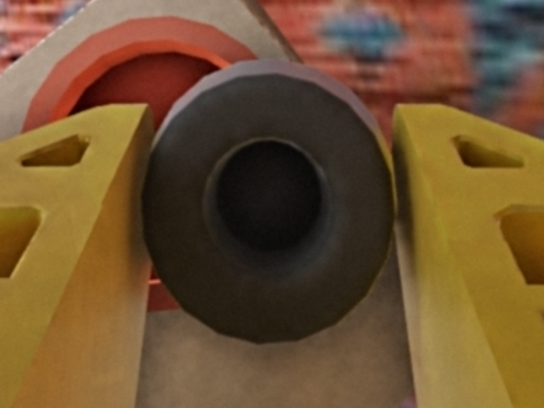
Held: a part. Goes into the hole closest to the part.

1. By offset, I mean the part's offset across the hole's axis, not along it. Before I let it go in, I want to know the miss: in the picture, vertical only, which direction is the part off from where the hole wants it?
Down
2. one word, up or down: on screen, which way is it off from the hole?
down
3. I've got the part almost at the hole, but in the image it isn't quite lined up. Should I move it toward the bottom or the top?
top
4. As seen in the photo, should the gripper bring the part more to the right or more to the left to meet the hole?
It should bring it more to the left.
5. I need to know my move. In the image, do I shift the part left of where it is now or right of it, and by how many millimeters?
Left of it, 13.1 mm
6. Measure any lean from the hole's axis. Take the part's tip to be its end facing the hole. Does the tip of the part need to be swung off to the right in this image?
No.
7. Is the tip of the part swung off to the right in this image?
Yes.
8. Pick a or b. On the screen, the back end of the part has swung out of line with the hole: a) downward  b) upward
a
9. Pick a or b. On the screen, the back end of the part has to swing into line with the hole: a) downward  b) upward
b
